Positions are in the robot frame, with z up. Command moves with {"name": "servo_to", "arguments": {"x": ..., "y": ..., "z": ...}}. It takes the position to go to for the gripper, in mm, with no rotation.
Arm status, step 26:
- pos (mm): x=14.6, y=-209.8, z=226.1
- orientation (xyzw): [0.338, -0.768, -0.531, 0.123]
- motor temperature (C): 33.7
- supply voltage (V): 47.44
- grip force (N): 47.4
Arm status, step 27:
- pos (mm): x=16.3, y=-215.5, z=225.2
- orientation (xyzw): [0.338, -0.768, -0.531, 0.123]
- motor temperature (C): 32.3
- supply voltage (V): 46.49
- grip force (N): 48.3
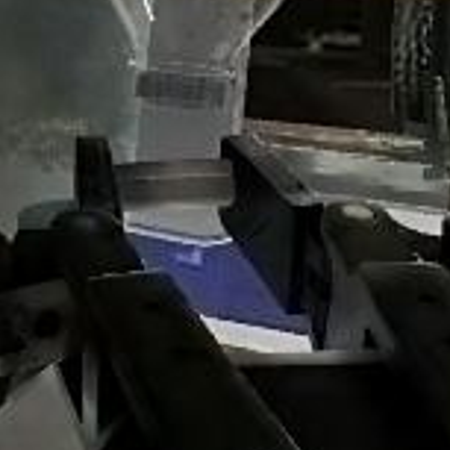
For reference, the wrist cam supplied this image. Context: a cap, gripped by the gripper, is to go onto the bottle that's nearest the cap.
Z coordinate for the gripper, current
225.2 mm
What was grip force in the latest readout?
48.3 N
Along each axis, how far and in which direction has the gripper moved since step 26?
x=1.7, y=-5.7, z=-0.9
